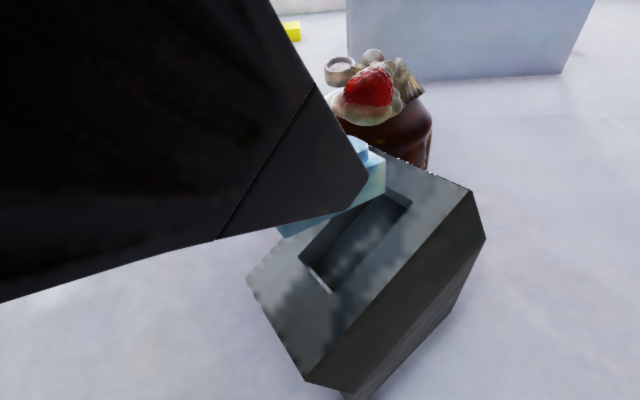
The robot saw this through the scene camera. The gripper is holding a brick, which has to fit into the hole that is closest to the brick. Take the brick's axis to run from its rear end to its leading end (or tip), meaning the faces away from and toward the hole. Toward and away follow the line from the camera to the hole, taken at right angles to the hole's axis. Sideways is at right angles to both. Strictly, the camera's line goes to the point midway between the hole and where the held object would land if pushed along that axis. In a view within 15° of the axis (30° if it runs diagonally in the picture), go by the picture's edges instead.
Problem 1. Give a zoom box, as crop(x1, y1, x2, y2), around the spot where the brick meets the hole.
crop(220, 100, 460, 340)
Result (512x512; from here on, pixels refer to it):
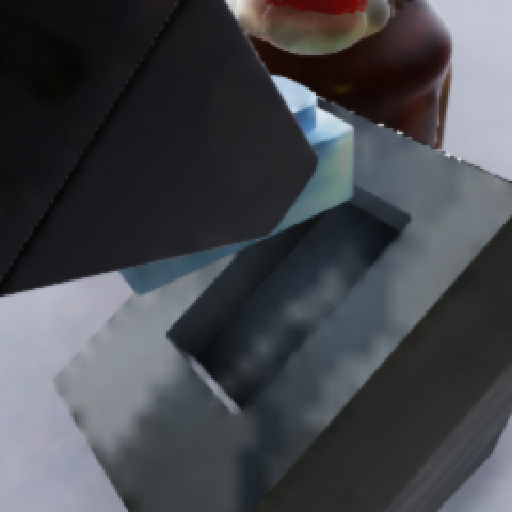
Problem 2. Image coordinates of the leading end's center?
[220, 213]
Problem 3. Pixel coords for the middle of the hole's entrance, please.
[281, 279]
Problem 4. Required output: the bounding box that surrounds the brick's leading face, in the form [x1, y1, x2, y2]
[84, 149, 356, 298]
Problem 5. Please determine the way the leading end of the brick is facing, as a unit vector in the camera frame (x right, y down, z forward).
[0.10, 0.81, 0.57]
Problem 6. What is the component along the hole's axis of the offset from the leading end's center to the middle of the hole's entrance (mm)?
12.0 mm
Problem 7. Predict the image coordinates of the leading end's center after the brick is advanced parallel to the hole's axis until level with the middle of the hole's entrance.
[261, 259]
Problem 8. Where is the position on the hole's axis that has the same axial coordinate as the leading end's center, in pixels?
[240, 234]
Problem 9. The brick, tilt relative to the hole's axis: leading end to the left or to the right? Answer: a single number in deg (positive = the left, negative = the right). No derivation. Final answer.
29
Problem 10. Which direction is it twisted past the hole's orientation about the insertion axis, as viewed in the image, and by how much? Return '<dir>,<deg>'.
clockwise,2
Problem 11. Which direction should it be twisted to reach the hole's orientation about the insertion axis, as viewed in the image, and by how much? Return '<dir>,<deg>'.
counterclockwise,2
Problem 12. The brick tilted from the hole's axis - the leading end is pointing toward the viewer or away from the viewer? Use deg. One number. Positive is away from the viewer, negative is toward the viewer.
-2
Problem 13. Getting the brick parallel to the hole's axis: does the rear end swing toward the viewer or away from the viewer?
toward
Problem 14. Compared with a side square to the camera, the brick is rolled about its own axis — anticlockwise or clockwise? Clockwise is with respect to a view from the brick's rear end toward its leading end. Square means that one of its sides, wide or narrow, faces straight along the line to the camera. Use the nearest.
anticlockwise
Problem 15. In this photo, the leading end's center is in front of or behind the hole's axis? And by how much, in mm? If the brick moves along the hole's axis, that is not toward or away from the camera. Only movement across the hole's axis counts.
behind, 5.1 mm
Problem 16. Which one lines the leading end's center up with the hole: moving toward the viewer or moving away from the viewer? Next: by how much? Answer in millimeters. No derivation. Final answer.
toward, 5.1 mm
